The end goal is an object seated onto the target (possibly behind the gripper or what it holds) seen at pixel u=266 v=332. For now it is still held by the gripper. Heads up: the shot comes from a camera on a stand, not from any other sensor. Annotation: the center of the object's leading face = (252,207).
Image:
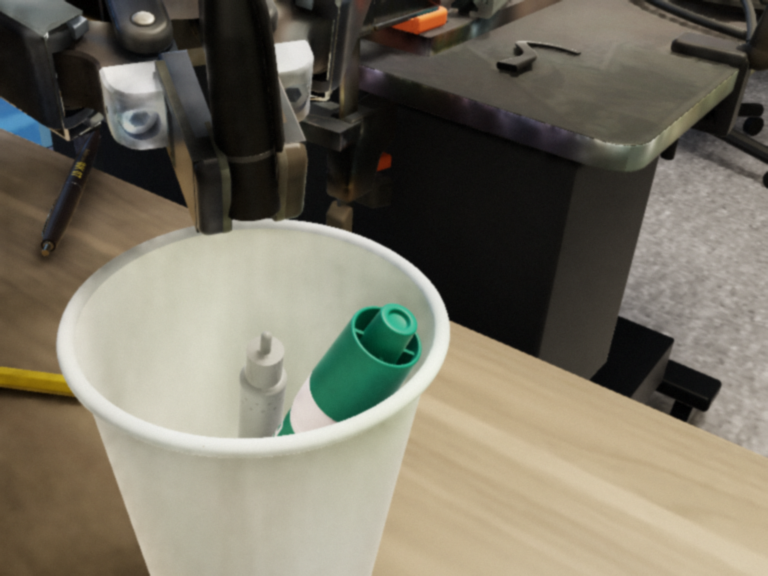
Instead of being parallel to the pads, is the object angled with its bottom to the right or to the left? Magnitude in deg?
0°
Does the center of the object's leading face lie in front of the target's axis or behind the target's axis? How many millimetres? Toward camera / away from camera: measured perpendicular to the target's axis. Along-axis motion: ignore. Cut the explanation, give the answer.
behind, 0.6 mm
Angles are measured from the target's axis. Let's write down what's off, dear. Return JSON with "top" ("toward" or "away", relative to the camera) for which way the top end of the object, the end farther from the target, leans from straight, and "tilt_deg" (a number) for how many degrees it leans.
{"top": "away", "tilt_deg": 2}
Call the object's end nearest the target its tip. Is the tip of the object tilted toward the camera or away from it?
toward
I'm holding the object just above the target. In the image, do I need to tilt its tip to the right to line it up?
No
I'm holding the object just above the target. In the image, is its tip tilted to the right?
Yes
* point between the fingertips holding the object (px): (255,198)
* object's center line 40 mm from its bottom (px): (230,16)
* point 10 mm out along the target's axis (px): (266,296)
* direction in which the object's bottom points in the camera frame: [0.02, 0.84, 0.54]
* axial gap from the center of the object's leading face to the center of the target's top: 32.5 mm
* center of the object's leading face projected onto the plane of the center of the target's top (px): (255,331)
